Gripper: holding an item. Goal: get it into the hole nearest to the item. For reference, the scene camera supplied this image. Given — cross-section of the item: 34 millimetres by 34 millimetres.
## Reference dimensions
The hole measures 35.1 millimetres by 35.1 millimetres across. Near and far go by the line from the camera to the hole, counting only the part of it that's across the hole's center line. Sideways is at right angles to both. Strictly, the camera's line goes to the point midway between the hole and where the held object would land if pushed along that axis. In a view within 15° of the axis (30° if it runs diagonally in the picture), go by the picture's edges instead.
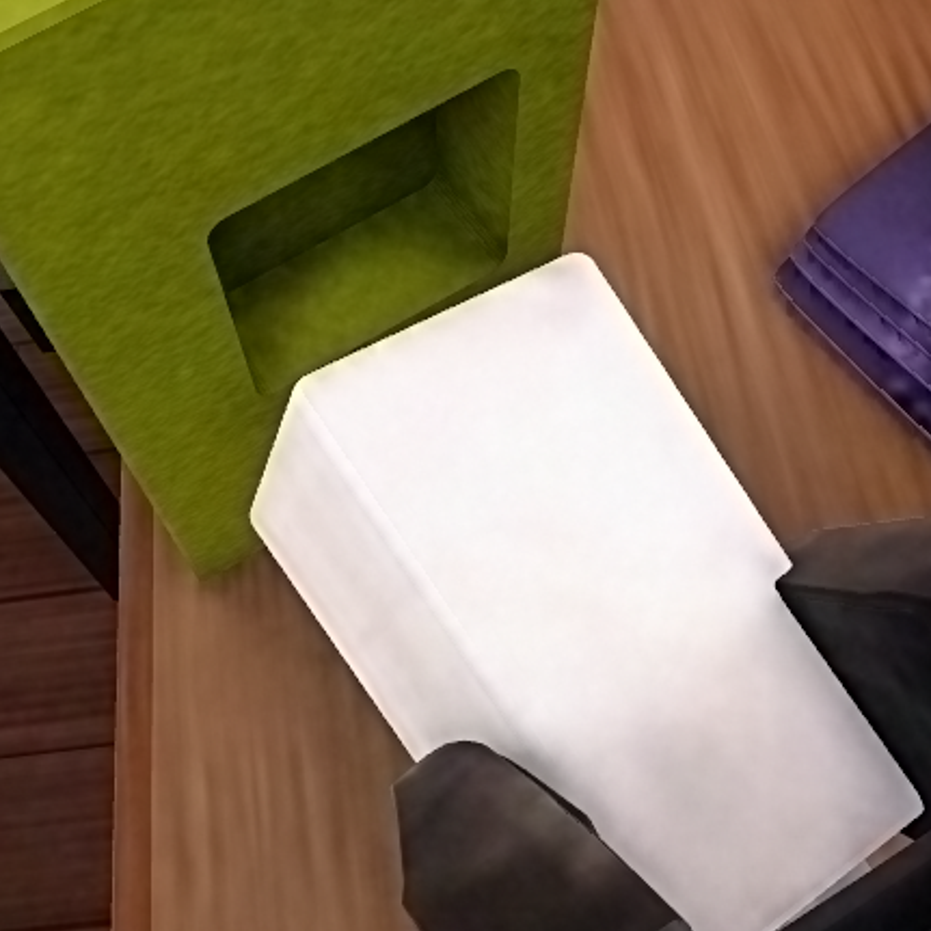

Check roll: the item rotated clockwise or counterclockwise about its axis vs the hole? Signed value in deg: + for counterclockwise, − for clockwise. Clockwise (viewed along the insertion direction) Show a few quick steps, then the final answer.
Across its leading end, its midline runs from (261, 454) to (527, 326)
Matched to the hole, that would run from (260, 468) to (537, 309)
So it's rolled about 14° clockwise
Answer: -14
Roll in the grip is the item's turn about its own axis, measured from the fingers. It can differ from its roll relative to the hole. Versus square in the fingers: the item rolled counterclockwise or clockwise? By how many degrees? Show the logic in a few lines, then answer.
Across its leading end, its midline runs from (261, 454) to (527, 326)
Square in the fingers, that would run from (260, 468) to (537, 308)
So it's rolled about 14° clockwise
Answer: clockwise, 14 degrees
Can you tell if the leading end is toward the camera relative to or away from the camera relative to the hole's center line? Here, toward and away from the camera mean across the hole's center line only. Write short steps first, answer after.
Leading end at (401, 387), hole at (376, 249)
Gap along the axis ≈ 14.1 mm
Pushed straight in, it lands at (333, 292)
Its miss has a component of 9.3 px away from the camera
Scale that way ≈ 4.65 px/mm
Offset = 9.3 / 4.65 = 2.0 mm
Answer: away
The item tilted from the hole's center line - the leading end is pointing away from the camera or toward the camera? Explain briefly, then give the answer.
If it were straight, the item would be seen about 66° from end-on
It's seen about 74° from end-on
Its back end leans 74 - 66 = 8° away from the camera, so its leading end points toward the camera
Answer: toward
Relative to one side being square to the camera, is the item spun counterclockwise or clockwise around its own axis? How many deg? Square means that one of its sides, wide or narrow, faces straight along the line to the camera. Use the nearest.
clockwise, 27 degrees
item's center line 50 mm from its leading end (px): (706, 840)
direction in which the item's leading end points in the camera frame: [-0.50, -0.79, 0.35]
